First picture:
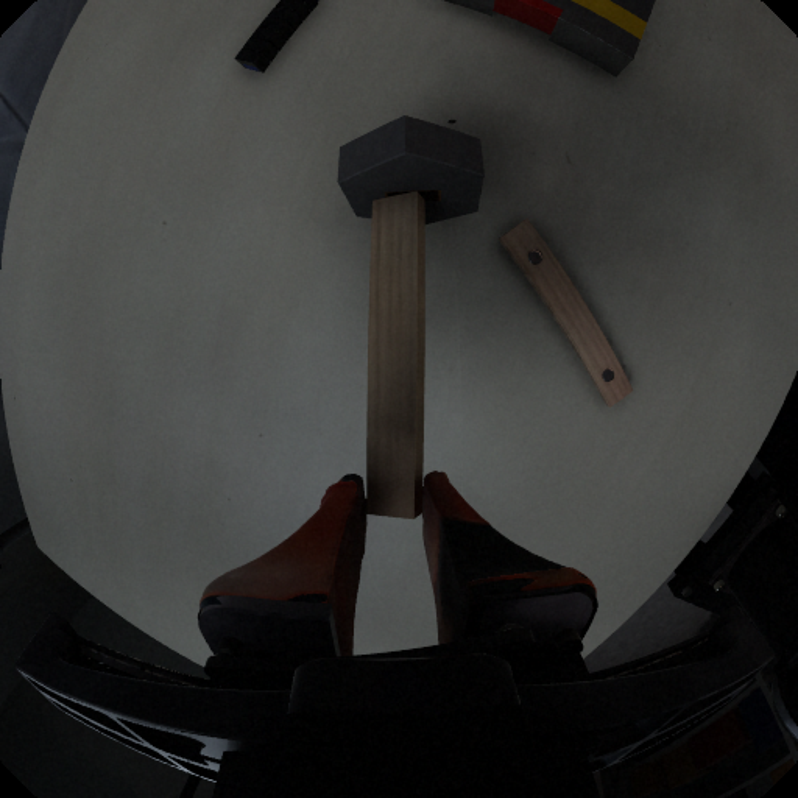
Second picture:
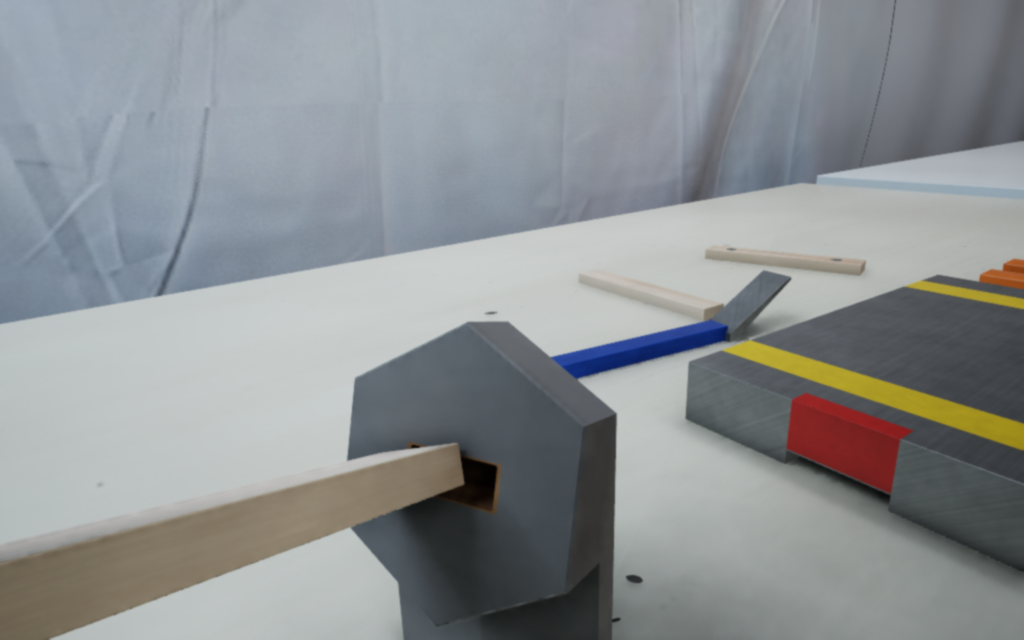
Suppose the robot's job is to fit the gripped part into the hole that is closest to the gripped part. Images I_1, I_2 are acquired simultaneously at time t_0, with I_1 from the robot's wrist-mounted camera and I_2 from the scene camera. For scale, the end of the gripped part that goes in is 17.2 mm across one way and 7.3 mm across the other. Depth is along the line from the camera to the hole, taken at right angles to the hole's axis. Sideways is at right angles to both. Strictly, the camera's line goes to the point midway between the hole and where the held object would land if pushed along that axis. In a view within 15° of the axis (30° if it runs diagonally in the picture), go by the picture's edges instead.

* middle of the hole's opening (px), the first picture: [413, 196]
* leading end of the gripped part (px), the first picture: [398, 199]
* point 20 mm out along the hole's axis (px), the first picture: [414, 247]
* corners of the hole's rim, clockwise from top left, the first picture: [386, 192], [438, 190], [438, 201], [389, 203]
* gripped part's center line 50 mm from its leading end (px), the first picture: [396, 336]
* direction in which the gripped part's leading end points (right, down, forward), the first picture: [0.01, -1.00, -0.01]
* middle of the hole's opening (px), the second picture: [450, 476]
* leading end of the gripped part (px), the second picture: [422, 468]
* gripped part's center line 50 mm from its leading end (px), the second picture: [160, 546]
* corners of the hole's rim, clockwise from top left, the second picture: [411, 444], [497, 465], [492, 511], [407, 487]
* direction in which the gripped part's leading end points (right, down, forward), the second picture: [0.46, 0.03, 0.89]
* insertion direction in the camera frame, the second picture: [0.45, 0.00, 0.89]
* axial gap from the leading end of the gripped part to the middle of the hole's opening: 1 mm
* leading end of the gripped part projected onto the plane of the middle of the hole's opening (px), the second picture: [426, 466]
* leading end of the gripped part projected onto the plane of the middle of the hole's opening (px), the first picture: [398, 196]
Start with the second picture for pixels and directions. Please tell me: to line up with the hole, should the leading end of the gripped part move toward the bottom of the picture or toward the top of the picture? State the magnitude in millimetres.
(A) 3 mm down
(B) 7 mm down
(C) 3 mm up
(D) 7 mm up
A
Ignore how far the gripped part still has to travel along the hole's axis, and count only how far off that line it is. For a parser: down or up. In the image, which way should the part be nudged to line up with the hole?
down
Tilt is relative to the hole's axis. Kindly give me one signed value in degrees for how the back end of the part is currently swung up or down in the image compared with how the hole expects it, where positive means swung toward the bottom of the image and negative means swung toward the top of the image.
-2°
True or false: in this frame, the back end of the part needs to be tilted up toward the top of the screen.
False
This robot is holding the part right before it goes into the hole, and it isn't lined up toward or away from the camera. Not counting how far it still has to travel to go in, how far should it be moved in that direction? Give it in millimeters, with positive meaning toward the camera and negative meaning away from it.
+4 mm
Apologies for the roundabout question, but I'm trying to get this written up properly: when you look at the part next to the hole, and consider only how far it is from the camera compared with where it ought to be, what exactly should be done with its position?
Move it closer to the camera
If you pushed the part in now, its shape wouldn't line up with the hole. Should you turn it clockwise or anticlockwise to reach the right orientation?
Turn it clockwise.
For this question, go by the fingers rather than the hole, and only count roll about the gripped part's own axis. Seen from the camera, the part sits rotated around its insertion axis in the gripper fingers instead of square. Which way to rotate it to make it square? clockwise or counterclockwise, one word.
clockwise
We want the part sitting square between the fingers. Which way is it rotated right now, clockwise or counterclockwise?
Right now it's rotated counterclockwise, by 26°.
